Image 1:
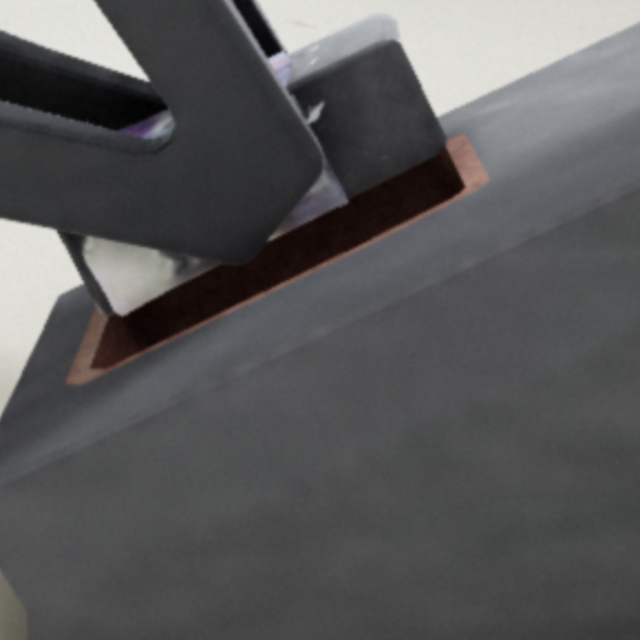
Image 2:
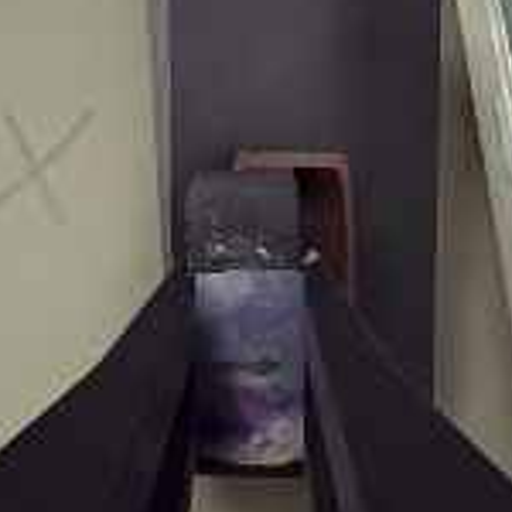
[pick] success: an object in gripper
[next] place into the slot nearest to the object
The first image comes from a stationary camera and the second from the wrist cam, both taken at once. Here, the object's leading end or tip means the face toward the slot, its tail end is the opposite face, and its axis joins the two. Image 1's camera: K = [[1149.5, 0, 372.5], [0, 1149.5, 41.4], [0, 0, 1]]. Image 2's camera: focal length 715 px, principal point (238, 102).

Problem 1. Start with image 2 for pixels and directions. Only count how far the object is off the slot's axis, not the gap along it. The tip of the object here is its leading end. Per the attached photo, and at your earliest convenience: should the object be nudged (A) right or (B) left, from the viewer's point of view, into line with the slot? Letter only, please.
A
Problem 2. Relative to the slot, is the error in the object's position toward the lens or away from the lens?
Toward the lens
